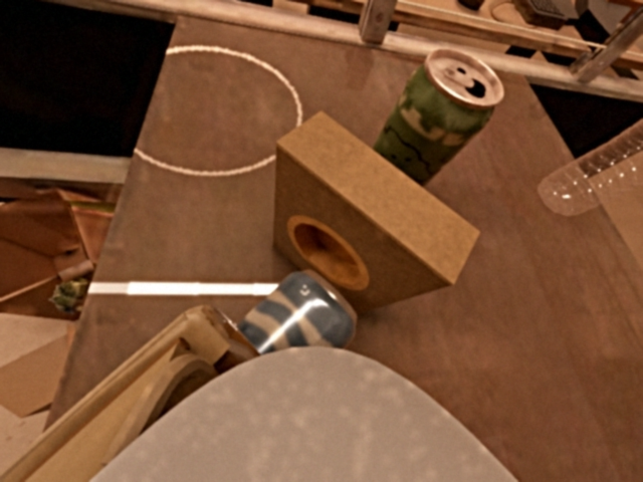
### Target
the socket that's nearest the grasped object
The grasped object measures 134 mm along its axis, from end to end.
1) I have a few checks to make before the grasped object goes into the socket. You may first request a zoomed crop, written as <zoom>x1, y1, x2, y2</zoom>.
<zoom>260, 160, 470, 370</zoom>
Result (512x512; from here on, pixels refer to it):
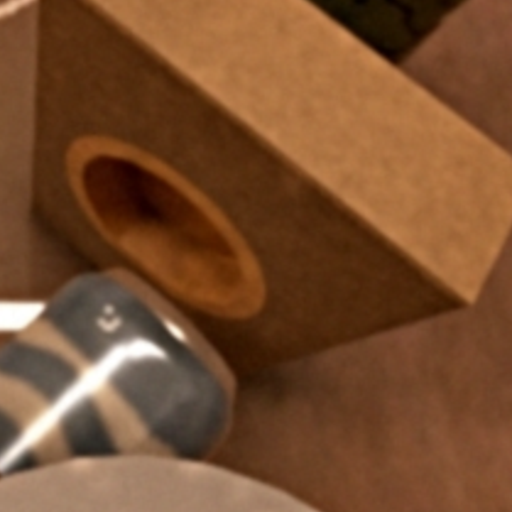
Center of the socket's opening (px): (157, 233)
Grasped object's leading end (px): (173, 326)
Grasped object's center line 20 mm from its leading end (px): (117, 386)
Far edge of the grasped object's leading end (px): (163, 333)
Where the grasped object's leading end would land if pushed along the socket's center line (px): (210, 279)
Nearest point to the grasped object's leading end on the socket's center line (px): (118, 278)
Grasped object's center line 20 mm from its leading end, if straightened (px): (123, 390)

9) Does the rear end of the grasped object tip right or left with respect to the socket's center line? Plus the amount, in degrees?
4° left

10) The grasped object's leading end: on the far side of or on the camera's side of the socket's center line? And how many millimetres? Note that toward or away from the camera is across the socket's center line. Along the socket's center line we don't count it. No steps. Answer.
0.5 mm to the far side

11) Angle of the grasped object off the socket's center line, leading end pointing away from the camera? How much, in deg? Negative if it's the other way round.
-9

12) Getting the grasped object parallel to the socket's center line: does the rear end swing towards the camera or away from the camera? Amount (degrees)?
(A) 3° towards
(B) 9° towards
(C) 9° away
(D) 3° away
B
